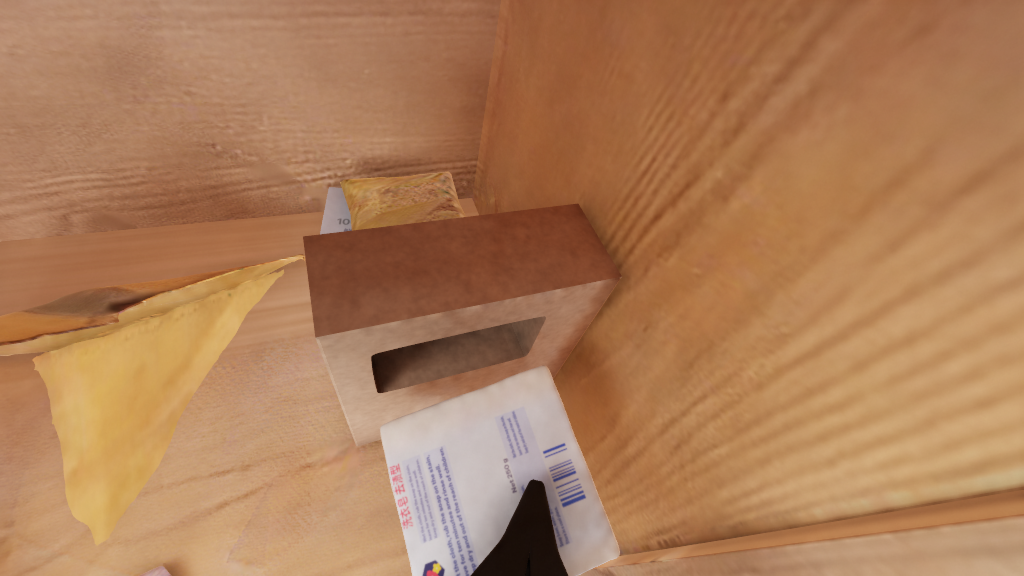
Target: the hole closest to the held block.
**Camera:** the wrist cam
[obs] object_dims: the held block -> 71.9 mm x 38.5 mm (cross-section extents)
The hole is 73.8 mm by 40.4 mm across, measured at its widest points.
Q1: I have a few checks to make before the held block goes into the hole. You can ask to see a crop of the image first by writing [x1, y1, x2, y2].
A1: [300, 210, 640, 550]
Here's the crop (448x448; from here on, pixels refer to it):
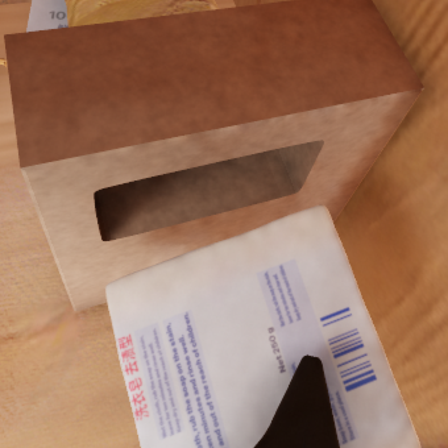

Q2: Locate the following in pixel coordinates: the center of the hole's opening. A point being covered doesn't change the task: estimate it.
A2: [212, 191]

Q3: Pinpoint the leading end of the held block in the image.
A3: [221, 247]

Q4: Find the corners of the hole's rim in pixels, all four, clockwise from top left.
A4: [91, 189], [327, 137], [299, 193], [101, 243]

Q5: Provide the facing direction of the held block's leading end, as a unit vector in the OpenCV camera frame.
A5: [-0.35, -0.86, 0.37]

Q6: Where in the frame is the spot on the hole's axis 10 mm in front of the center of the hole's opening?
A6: [220, 218]

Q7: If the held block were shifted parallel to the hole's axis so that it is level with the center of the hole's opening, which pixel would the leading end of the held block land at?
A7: [208, 205]

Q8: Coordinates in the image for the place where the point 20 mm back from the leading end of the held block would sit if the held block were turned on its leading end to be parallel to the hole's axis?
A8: [239, 306]

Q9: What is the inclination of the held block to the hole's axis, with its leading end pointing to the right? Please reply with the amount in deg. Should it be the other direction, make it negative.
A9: -1

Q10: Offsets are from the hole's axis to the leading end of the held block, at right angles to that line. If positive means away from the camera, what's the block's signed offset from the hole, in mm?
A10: +10 mm

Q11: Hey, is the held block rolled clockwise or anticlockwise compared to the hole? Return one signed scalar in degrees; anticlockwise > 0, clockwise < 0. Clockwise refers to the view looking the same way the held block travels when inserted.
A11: 16

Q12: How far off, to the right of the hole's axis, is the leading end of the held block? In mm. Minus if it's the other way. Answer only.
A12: -3

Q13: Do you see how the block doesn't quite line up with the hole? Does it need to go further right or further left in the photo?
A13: It needs to go further right.

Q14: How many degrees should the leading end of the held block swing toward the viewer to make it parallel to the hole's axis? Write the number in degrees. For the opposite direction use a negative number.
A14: -8

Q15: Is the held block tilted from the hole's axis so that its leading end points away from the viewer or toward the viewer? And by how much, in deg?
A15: Toward, 8°

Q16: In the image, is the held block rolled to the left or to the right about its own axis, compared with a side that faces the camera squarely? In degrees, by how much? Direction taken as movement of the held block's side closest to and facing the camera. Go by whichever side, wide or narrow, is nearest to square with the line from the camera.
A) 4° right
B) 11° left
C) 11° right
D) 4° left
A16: D
